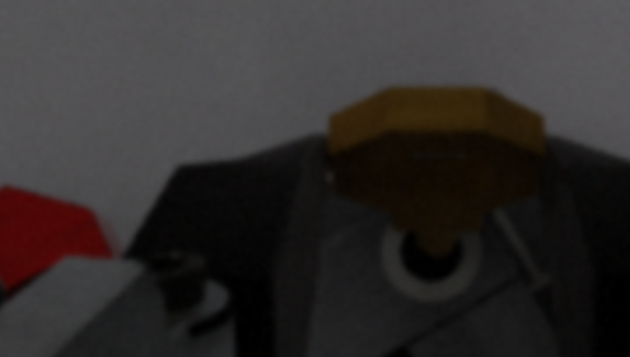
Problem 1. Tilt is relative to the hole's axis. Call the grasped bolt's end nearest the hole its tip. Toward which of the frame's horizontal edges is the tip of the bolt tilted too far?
Toward the bottom edge
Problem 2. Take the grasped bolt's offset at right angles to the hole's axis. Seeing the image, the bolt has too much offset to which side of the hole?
The right
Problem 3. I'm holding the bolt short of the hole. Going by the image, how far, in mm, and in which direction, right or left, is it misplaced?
0.8 mm, right
